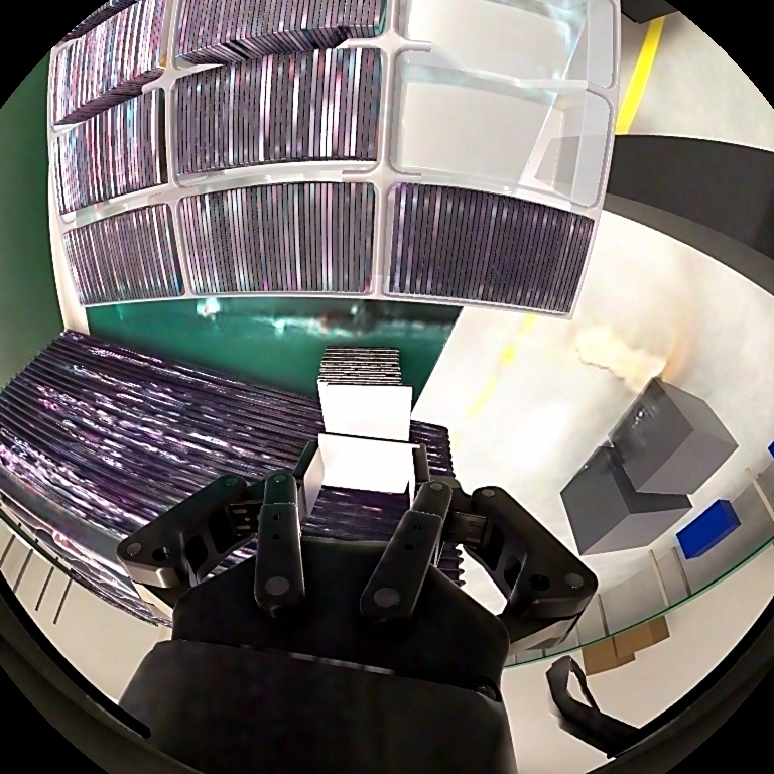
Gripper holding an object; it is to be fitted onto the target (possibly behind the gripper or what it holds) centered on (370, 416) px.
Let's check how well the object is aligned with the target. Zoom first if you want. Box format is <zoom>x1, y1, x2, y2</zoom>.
<zoom>260, 320, 470, 530</zoom>
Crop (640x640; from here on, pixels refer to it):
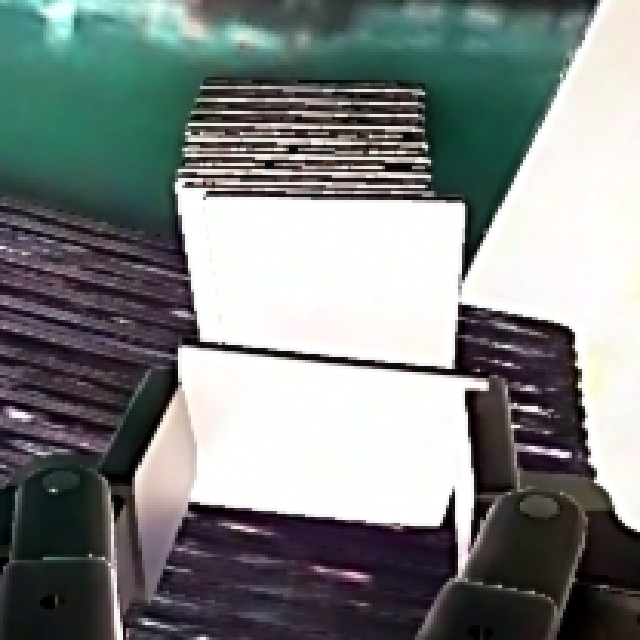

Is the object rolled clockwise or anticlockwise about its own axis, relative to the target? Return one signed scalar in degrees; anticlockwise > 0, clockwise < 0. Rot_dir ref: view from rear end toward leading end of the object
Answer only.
-7.7

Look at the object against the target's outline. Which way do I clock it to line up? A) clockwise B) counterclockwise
B

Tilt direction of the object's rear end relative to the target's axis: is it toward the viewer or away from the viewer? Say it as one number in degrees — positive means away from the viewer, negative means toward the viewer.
3.7

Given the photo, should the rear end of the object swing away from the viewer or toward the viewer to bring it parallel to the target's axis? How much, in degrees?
3.7° toward

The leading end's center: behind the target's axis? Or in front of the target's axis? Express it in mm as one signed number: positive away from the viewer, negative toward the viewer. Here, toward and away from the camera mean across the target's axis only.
1
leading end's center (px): [323, 438]
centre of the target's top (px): [336, 291]
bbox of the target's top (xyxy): [199, 194, 467, 374]
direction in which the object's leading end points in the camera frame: [0.03, -0.66, 0.75]
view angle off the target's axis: 43.2°
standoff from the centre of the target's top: 35 mm
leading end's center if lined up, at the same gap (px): [321, 433]
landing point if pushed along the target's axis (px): [337, 296]
